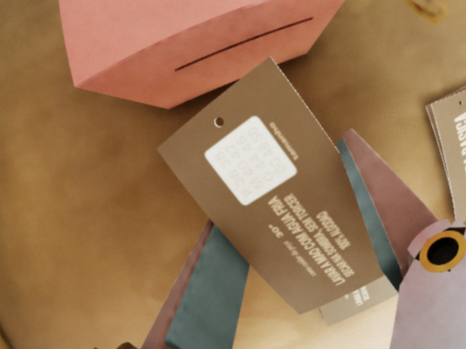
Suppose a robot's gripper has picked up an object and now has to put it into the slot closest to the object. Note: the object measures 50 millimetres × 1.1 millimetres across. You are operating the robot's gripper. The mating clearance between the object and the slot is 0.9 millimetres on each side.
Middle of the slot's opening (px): x=244, y=41
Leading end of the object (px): x=207, y=105
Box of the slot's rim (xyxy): [173, 16, 314, 71]
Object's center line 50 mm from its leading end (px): x=299, y=225
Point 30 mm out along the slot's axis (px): x=277, y=123
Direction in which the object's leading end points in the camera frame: [-0.59, -0.80, -0.10]
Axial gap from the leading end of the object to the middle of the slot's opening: 16.2 mm
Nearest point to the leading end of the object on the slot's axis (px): x=262, y=84
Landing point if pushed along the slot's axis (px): x=190, y=60
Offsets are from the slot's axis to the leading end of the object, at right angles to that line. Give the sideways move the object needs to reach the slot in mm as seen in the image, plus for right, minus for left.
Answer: +18.9 mm
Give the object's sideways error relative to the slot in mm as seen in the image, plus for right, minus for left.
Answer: -18.9 mm
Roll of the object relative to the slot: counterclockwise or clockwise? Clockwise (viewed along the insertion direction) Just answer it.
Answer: Counterclockwise
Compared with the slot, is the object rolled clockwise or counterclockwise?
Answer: Counterclockwise
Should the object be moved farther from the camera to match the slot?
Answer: Yes
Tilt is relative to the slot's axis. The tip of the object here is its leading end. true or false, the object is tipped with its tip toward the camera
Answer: true
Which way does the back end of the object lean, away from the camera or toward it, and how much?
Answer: Away from the camera, 2 degrees.
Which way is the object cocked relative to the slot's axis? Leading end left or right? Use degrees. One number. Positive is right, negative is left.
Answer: -14
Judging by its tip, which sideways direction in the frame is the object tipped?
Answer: Left
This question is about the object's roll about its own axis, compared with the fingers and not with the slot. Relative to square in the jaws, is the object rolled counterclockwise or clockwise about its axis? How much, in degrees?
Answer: Clockwise, 1°
